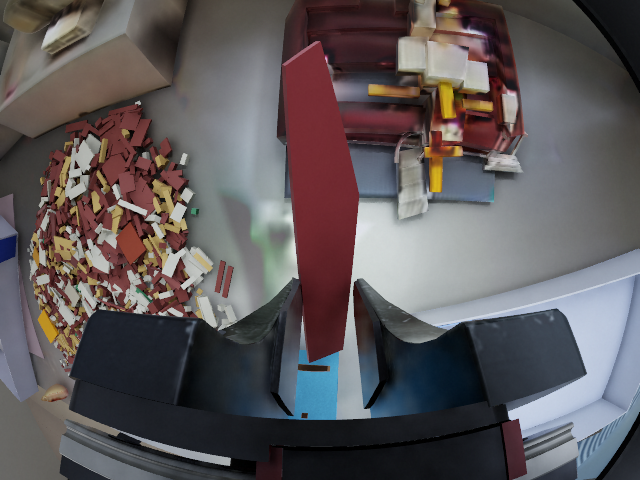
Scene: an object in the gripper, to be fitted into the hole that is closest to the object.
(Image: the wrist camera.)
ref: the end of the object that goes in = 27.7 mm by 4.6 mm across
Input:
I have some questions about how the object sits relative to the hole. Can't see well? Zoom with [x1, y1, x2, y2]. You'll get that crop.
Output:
[200, 230, 390, 420]
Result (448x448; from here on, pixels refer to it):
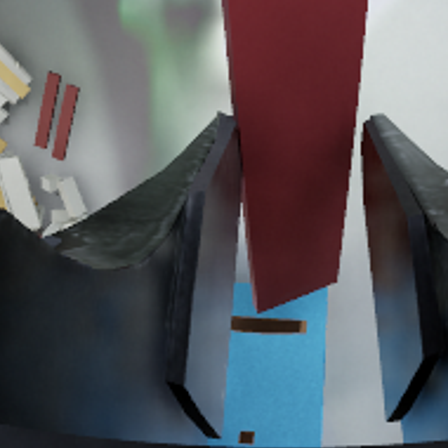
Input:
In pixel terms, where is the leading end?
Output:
(295, 293)
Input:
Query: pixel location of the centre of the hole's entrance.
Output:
(259, 325)
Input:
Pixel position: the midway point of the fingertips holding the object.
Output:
(298, 110)
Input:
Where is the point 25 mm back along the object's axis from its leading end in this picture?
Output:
(295, 255)
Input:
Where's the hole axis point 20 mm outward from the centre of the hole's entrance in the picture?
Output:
(256, 295)
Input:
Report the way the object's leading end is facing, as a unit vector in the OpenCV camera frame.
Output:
[0.02, 0.76, 0.65]
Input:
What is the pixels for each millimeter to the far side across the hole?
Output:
2.4
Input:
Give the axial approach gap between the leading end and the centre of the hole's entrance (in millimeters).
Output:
27.7
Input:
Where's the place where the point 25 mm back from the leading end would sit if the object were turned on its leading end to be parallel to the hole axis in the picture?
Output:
(296, 246)
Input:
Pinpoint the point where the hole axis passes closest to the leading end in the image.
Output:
(255, 282)
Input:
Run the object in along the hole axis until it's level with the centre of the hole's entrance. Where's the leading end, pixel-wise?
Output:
(295, 336)
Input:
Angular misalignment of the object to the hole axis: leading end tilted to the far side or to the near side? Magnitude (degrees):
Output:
7 degrees to the far side
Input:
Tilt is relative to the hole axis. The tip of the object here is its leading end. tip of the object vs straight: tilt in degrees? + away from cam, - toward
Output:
+7°
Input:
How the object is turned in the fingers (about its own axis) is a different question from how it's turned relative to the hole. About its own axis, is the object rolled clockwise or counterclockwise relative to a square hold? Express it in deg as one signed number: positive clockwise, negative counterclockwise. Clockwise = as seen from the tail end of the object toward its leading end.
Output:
-24
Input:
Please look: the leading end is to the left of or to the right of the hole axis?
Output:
right
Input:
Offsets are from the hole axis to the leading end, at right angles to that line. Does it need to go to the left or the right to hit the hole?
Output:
left
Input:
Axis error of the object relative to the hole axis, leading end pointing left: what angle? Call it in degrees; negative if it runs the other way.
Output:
-1
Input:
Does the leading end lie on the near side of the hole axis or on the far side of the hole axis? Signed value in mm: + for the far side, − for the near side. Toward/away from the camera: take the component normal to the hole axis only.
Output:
-4.9
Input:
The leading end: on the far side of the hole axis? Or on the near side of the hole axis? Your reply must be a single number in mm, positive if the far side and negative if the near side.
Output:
-4.9
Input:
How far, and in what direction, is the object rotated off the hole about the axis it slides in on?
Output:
28 degrees counterclockwise
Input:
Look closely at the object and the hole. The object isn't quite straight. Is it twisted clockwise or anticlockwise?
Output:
anticlockwise
